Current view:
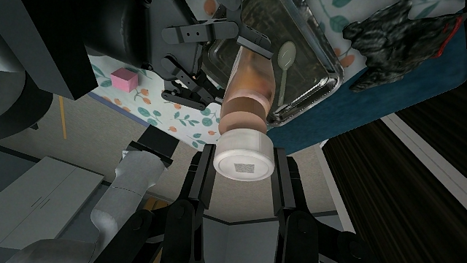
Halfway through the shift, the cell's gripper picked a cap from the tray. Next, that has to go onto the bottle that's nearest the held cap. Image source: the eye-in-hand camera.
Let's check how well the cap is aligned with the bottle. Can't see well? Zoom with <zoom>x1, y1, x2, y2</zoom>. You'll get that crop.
<zoom>200, 80, 300, 180</zoom>
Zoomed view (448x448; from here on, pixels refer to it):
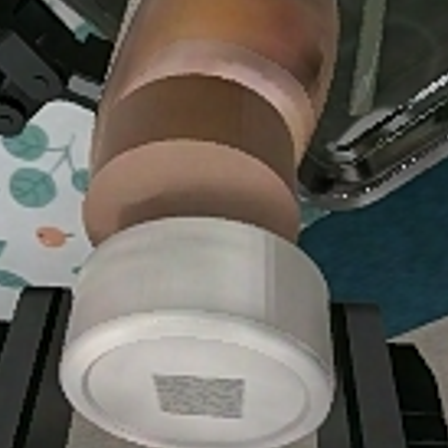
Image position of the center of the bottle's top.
(189, 227)
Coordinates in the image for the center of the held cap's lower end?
(200, 301)
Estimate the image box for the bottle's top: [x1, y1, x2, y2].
[82, 140, 299, 296]
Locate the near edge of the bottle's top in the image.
(195, 139)
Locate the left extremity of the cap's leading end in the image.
(78, 290)
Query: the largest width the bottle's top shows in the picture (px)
219 px
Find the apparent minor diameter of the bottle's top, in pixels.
154 px
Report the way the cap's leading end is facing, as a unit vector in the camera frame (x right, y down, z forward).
[0.11, -0.74, 0.67]
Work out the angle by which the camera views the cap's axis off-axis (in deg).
54.0 degrees
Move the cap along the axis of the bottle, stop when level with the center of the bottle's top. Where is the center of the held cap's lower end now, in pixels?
(203, 259)
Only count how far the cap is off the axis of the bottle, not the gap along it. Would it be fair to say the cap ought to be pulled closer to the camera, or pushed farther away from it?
pulled
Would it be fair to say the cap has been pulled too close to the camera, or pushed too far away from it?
pushed
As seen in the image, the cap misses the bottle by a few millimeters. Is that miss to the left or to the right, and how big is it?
To the right, 2.9 mm
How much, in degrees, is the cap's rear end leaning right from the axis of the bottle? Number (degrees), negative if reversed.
0.6
